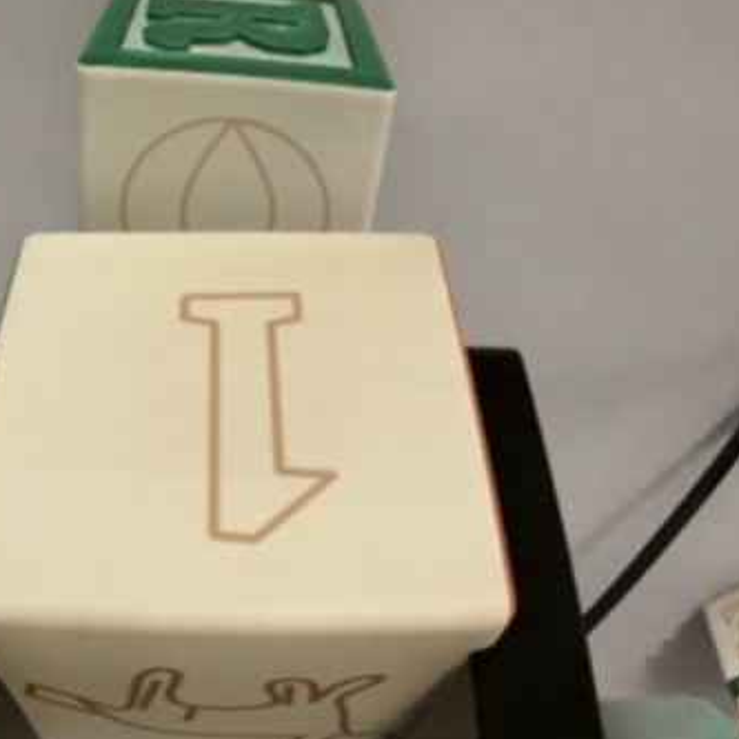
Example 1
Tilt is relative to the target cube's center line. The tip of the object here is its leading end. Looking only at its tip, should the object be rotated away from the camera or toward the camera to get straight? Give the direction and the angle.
Away from the camera, 8°
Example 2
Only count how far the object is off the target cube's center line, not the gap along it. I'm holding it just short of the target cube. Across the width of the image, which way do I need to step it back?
To the left.
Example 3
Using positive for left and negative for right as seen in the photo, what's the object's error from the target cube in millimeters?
-1.3 mm
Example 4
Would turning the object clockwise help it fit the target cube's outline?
Yes.
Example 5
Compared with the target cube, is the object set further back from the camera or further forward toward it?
Further back
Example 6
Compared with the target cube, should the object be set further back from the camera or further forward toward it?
Further forward
